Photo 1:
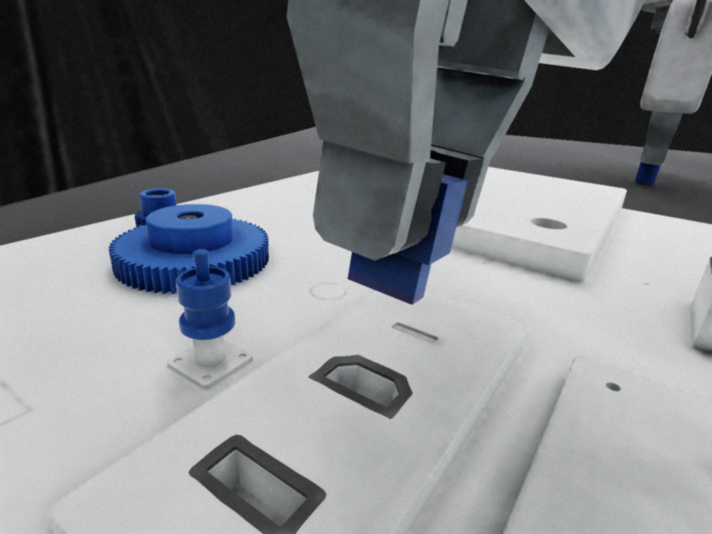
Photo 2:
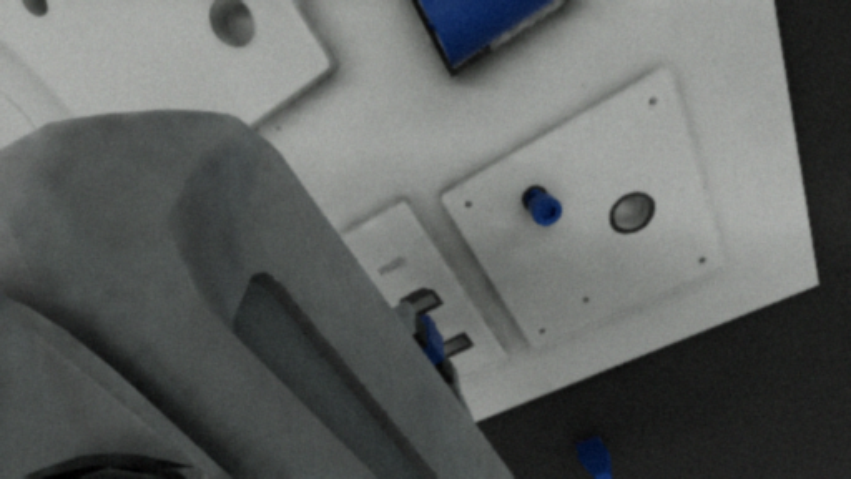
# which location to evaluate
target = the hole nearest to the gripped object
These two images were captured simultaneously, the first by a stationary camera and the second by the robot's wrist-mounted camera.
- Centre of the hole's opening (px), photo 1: (364, 380)
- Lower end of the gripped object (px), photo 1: (386, 286)
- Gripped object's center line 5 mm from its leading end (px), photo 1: (391, 266)
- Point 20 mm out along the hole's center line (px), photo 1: (369, 310)
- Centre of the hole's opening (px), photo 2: (418, 303)
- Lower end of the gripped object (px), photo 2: (417, 326)
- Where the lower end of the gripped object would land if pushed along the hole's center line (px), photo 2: (418, 297)
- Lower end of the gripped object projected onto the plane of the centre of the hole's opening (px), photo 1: (379, 375)
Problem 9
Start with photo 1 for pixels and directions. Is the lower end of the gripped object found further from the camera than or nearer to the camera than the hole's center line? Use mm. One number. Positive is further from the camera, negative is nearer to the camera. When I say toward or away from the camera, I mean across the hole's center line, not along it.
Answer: 2.4
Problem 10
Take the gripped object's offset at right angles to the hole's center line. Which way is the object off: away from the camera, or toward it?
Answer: away
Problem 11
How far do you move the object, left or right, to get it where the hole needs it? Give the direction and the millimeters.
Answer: 3.6 mm left
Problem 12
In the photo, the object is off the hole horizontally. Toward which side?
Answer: The right side
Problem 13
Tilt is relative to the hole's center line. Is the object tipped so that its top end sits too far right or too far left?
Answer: right
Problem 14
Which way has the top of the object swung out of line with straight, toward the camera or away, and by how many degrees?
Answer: Away from the camera, 4°
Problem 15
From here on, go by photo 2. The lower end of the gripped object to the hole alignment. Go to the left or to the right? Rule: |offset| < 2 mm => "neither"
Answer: neither
